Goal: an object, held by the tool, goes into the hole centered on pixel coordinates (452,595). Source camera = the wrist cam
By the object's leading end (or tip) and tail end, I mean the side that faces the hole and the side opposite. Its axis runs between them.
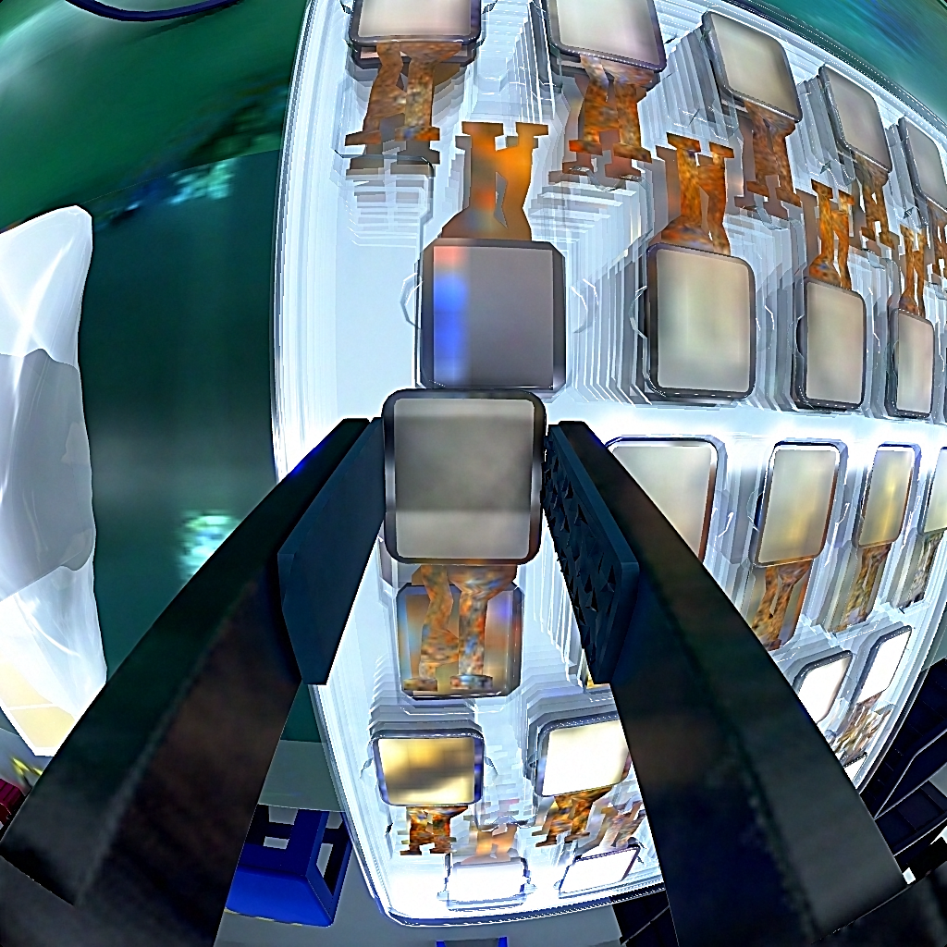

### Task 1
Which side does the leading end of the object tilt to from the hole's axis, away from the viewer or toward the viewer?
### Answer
away

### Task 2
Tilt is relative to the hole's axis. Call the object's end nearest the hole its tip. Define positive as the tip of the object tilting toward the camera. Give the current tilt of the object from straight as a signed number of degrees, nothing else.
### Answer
-1.8

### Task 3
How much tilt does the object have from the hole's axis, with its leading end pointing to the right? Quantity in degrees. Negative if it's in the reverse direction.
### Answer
3.9

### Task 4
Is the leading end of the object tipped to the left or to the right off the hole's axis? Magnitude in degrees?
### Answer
right, 3.9°

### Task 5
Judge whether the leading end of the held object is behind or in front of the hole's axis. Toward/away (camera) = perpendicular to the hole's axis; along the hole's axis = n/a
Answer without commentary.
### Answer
in front
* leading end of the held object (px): x=463, y=478
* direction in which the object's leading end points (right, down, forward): [-0.01, -0.18, 0.98]
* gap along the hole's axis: 3.0 mm
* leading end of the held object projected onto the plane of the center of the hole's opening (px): x=462, y=475
